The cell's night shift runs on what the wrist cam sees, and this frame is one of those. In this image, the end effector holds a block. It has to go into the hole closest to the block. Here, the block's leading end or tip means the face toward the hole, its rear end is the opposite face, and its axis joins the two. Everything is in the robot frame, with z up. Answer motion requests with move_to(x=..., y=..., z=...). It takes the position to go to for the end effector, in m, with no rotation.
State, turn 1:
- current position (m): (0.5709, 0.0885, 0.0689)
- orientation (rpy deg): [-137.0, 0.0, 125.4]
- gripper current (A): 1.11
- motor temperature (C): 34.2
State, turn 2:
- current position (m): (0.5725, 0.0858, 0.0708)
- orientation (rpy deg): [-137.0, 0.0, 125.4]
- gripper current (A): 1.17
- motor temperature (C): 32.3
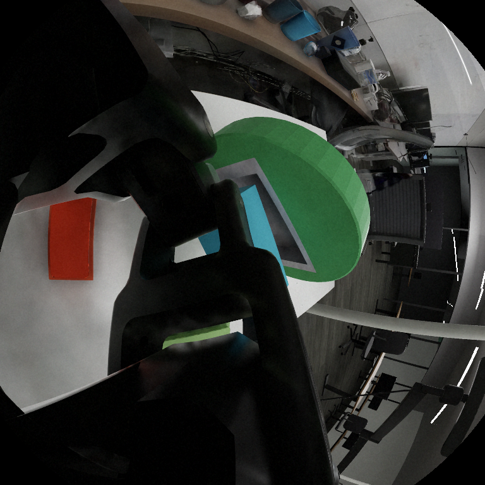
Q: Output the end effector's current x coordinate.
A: 0.5725 m
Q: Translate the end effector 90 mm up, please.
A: move_to(x=0.5725, y=0.0858, z=0.1608)
